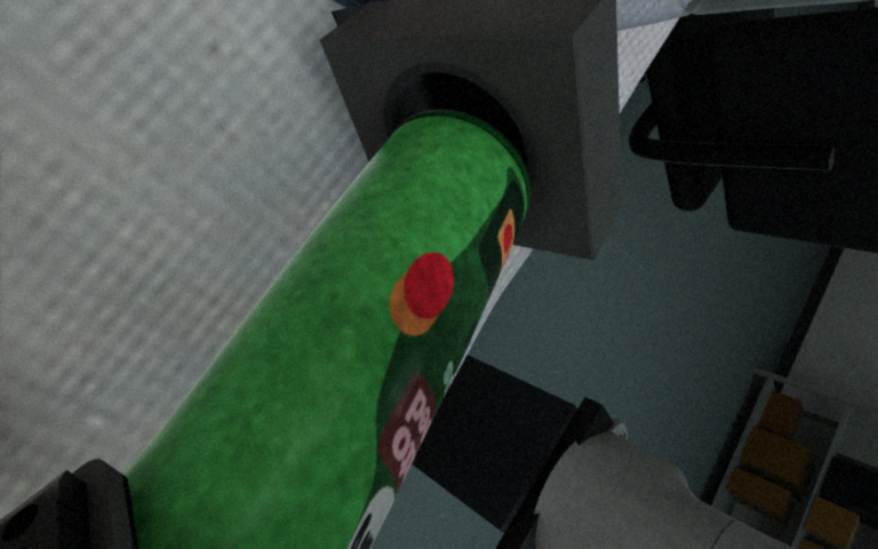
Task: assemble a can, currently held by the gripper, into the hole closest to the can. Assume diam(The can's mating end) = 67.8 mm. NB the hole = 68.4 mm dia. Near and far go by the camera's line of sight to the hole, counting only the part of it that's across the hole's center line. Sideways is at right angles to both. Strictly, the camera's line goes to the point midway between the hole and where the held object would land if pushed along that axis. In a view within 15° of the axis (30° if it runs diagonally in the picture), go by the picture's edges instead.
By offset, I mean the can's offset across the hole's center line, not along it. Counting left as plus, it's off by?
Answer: -9.5 mm

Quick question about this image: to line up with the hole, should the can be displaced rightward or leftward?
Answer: It should be displaced leftward.

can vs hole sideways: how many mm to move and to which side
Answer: 9.5 mm, left

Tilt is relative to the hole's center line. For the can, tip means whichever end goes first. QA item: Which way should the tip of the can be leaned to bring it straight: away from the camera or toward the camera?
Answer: The tip should be leaned 8° toward the camera.

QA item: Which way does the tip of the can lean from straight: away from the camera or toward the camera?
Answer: The tip leans 8° away from the camera.

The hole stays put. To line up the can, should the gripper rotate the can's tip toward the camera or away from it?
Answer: Rotate the tip 8° toward the camera.

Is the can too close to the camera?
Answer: No.

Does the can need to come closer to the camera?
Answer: Yes.

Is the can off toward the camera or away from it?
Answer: away

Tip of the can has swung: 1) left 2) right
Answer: 1

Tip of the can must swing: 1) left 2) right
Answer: 2

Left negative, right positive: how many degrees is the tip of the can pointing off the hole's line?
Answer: -4°
